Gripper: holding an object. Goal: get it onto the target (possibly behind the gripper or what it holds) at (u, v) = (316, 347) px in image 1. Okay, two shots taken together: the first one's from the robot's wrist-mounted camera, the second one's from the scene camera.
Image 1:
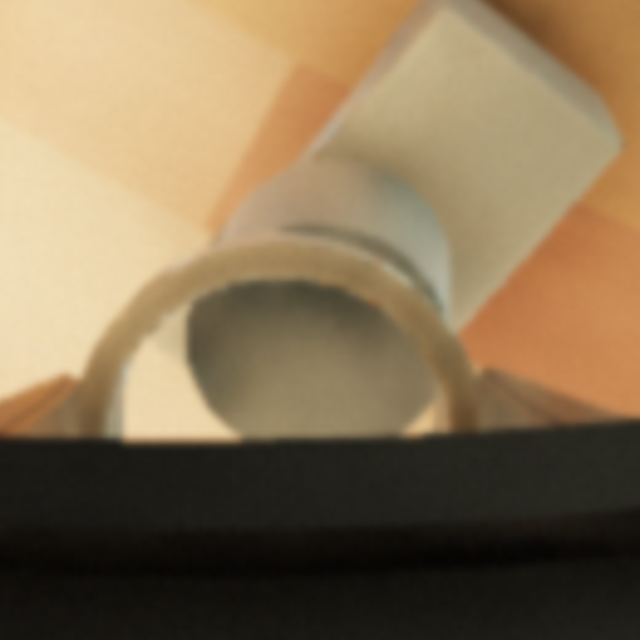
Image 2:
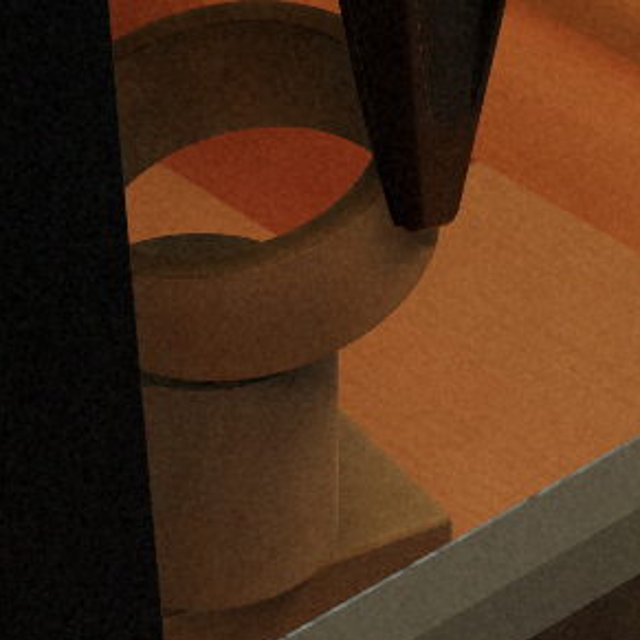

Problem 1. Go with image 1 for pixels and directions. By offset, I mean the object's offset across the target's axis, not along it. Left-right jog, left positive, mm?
-2 mm
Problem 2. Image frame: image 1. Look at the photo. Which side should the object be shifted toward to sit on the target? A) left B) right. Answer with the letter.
B
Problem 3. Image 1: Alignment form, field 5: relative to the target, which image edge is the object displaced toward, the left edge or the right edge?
Left edge
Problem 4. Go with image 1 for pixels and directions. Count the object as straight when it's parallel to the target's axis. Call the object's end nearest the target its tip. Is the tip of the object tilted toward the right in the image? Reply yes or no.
no
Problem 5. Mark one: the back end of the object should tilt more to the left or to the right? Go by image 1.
left
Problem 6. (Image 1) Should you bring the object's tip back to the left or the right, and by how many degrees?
The right, 3°
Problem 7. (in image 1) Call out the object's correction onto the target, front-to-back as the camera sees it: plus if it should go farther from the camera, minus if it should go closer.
-6 mm
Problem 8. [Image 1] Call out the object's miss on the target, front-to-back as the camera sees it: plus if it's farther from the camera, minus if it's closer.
+6 mm
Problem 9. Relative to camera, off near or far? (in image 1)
Far
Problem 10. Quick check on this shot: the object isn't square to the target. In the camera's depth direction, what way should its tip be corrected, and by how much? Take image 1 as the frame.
Toward the camera, 15°
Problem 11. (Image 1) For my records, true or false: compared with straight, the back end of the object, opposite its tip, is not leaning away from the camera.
True
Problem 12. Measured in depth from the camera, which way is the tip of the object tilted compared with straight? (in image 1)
Away from the camera
